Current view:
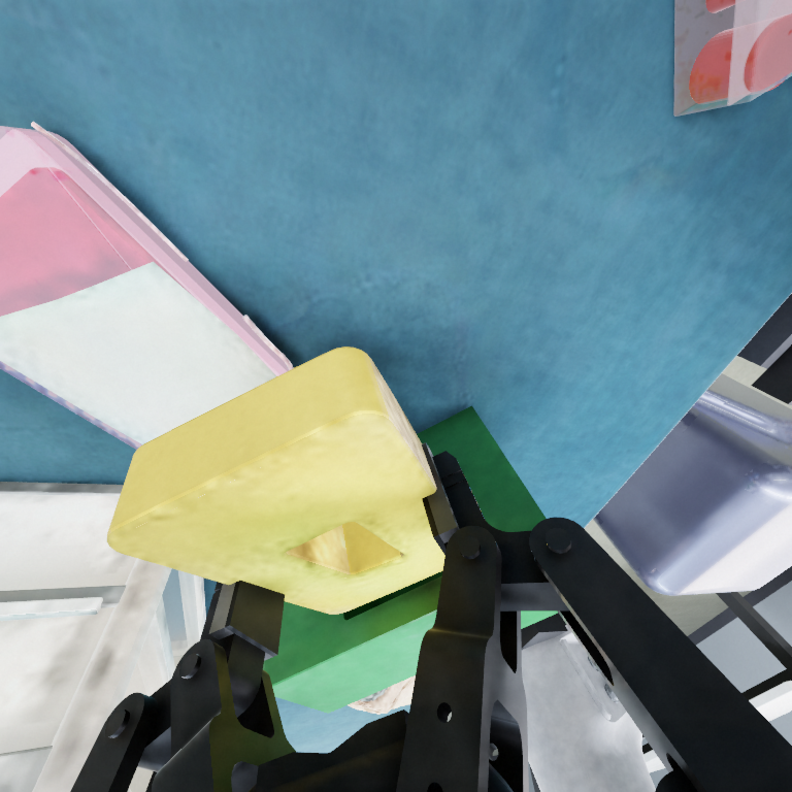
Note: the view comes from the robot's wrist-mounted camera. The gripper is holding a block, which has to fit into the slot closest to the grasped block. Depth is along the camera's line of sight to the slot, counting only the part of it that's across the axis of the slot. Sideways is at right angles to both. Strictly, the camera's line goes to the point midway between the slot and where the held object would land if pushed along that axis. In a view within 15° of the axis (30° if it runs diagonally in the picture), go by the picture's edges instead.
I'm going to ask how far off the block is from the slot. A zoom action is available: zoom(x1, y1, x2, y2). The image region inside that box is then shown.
zoom(150, 350, 570, 770)
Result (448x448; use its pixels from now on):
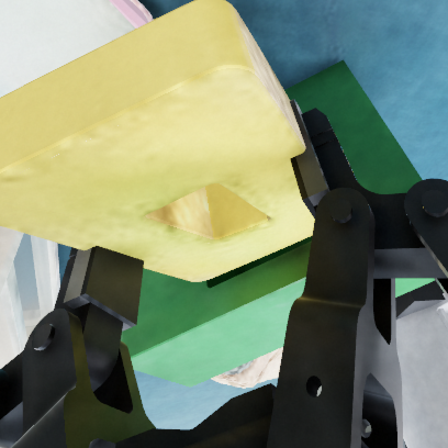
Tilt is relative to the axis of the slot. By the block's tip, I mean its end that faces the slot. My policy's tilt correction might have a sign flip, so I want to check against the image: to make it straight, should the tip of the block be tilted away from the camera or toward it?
The tip should be tilted toward the camera.
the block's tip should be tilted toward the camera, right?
yes
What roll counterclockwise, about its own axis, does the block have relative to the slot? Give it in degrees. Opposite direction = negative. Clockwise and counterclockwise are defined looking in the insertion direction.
-1
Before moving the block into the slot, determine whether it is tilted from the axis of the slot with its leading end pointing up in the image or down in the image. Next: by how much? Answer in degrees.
up, 4°
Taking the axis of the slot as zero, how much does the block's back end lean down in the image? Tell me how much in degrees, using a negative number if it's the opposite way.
4
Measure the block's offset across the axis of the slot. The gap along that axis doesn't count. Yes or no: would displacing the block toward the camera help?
No
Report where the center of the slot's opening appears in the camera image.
(273, 227)
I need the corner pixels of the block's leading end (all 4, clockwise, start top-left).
(201, 221), (322, 166), (345, 222), (209, 281)
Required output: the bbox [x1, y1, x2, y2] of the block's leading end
[201, 166, 345, 281]
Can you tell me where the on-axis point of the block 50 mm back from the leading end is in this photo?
(213, 183)
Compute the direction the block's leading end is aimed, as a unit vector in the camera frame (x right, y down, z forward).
[0.37, 0.59, 0.72]
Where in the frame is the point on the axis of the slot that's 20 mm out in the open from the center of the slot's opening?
(253, 207)
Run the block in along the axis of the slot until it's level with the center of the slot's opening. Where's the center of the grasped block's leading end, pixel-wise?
(277, 231)
